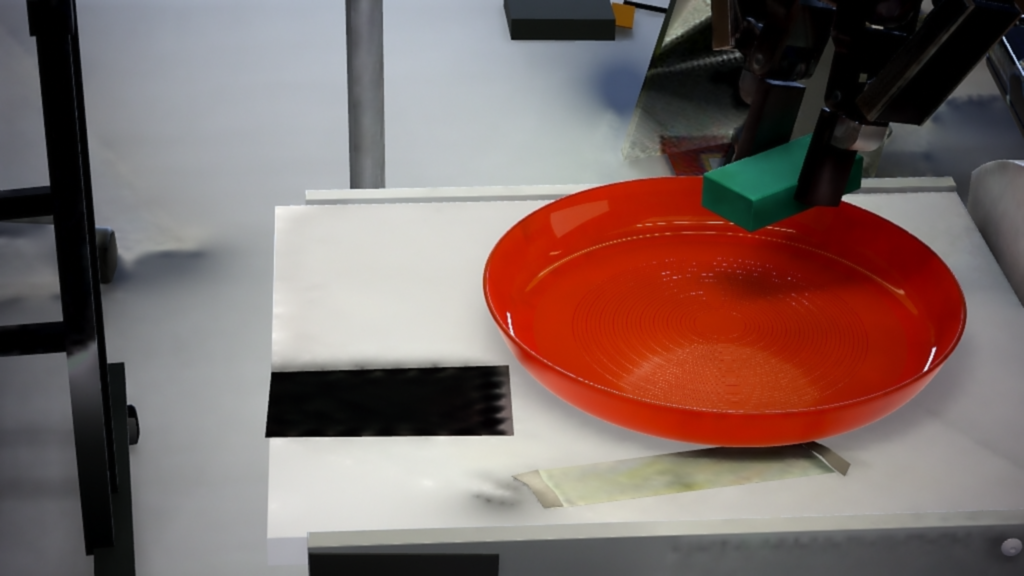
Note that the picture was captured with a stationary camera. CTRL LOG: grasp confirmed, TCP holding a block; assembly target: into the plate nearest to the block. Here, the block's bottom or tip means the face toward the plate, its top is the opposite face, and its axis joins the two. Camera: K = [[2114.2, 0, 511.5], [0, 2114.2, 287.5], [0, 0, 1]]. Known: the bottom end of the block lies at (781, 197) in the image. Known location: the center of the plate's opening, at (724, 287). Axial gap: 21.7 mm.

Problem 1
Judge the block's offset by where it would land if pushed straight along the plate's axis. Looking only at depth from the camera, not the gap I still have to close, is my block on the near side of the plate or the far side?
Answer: It's on the far side.

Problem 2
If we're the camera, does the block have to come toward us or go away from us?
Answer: toward us

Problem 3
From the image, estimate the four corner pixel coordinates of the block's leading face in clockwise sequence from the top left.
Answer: (700, 206), (810, 164), (861, 189), (750, 233)

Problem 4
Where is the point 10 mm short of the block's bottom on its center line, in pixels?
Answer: (783, 175)

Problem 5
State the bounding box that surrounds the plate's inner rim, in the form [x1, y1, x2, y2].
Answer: [491, 181, 960, 415]

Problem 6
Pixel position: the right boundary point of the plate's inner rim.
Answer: (962, 305)

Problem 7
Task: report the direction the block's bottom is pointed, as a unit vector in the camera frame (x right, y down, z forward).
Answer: [-0.01, 0.87, 0.50]

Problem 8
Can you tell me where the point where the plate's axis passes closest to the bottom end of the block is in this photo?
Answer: (728, 237)

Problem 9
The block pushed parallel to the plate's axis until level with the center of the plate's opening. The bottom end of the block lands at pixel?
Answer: (777, 246)

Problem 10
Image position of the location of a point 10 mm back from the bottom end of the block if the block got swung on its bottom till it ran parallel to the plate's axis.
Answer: (783, 175)

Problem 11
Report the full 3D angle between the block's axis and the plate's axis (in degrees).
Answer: 0 degrees
